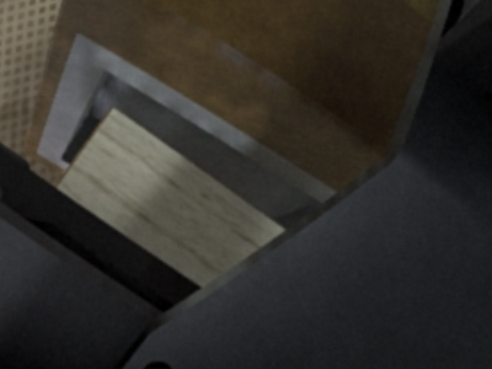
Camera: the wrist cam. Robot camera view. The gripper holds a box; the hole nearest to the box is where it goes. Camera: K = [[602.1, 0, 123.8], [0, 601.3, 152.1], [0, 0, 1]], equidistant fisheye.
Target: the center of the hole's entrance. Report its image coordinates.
(193, 192)
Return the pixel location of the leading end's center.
(186, 231)
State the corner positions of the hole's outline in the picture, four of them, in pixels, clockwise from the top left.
(104, 69), (373, 236), (246, 267), (60, 159)
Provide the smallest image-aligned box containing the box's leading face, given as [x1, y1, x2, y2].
[56, 104, 360, 309]
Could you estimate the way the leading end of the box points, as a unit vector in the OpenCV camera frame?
[0.51, -0.75, 0.42]
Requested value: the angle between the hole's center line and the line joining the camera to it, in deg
70°
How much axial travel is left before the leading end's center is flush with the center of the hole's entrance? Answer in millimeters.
11.5 mm
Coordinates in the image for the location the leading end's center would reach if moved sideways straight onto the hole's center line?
(177, 222)
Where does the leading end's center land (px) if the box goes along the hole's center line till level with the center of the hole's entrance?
(201, 201)
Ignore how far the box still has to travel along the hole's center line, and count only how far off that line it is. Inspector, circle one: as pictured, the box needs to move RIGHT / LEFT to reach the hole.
Left
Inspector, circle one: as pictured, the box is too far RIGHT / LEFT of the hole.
Right
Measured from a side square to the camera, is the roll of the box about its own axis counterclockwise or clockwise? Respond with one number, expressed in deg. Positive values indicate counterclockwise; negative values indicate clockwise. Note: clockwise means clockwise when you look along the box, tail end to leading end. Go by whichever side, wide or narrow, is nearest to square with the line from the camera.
-12
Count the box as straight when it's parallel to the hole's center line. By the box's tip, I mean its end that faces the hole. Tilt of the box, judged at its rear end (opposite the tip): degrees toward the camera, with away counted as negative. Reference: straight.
5°
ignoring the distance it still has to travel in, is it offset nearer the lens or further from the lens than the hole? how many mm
further from the lens, 4.0 mm
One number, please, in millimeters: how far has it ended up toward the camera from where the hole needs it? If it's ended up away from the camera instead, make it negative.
-4.0 mm
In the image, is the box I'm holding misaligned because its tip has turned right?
Yes
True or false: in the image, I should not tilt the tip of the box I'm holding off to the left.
False
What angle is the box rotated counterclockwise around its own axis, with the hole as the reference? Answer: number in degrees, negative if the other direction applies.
-1
